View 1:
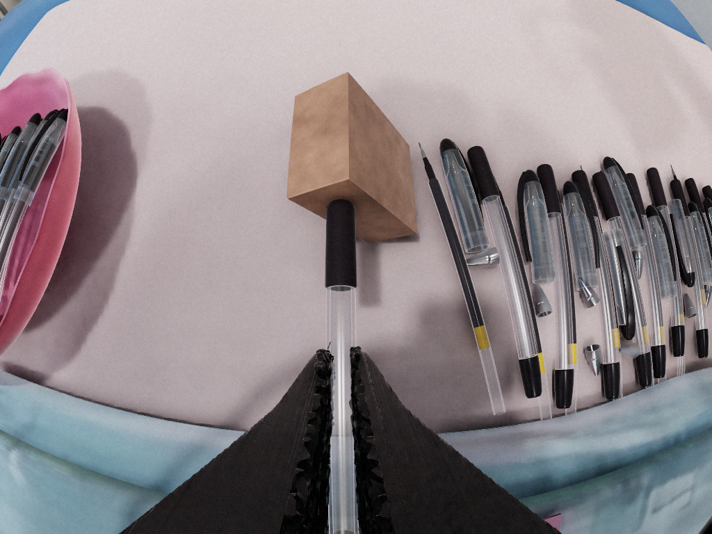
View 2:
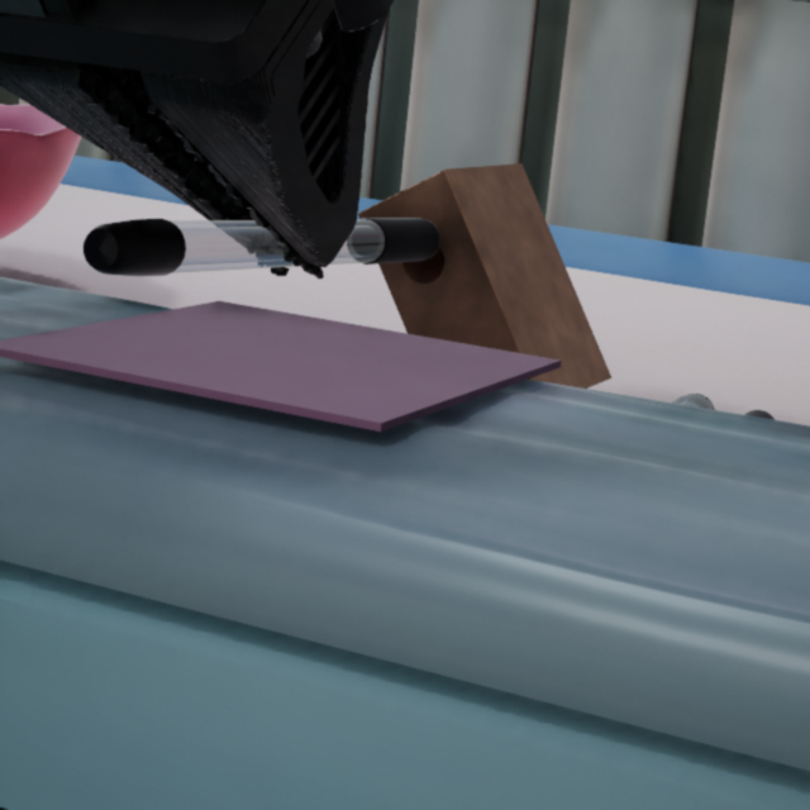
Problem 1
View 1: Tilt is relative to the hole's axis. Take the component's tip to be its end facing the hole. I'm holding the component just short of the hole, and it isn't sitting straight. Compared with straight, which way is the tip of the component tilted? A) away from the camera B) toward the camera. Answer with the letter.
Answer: A
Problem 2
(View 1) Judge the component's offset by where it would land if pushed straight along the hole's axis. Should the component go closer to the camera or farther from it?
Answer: Farther
